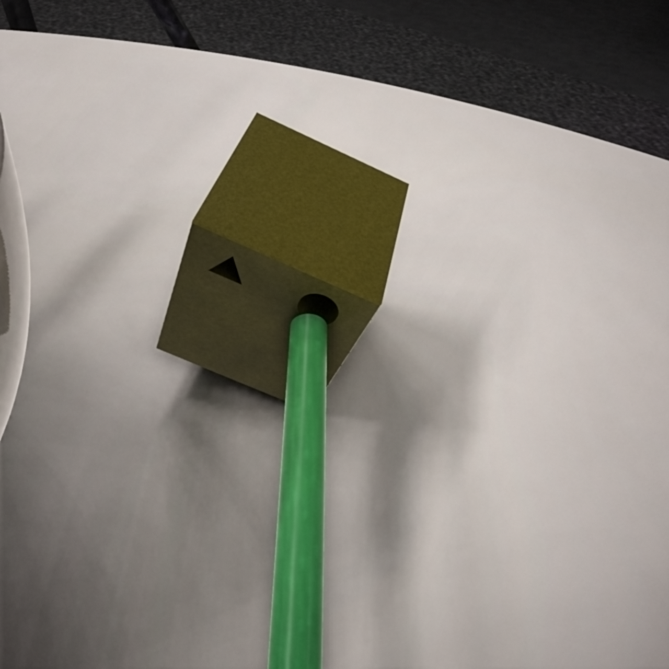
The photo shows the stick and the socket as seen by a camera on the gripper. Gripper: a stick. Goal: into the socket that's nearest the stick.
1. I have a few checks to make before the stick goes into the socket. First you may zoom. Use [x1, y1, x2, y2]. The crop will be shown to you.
[250, 280, 420, 450]
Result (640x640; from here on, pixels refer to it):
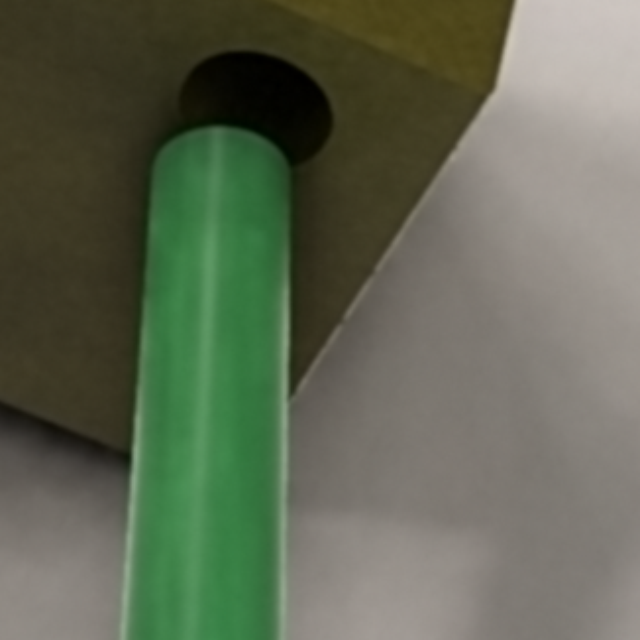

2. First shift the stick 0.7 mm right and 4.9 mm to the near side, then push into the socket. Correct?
No. Tilt the stick's tail end 11° left, pivoting on its leading end. Then make that move, and slide it straight in.
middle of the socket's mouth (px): [255, 111]
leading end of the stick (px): [221, 175]
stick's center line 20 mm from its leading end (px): [208, 452]
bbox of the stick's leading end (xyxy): [152, 126, 290, 221]
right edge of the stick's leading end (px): [288, 187]

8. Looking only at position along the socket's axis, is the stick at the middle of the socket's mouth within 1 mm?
yes
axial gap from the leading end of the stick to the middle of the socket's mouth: 1.0 mm
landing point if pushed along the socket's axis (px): [225, 163]
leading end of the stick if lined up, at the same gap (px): [251, 123]
